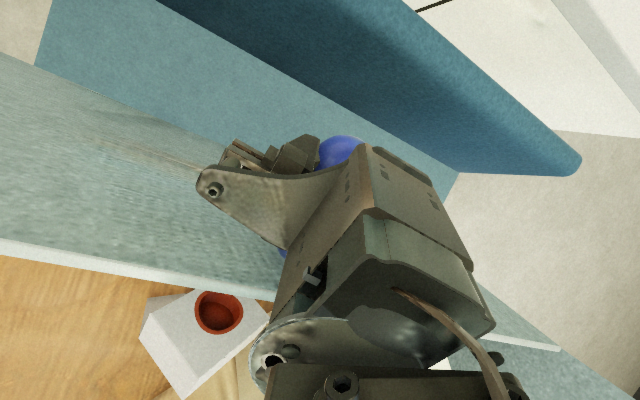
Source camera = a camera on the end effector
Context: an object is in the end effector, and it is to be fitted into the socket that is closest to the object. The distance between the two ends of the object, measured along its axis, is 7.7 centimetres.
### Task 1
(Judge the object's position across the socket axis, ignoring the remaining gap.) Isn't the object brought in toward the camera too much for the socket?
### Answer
Yes
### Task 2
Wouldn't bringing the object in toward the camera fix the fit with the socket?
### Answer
No
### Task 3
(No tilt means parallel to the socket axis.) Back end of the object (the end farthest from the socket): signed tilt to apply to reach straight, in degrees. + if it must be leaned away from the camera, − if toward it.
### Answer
-16°
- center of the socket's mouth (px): (219, 310)
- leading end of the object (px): (285, 257)
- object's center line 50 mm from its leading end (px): (333, 183)
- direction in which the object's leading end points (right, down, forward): [-0.53, 0.82, 0.23]
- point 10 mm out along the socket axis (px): (224, 302)
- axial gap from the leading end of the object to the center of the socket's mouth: 77.5 mm
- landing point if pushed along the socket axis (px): (233, 328)
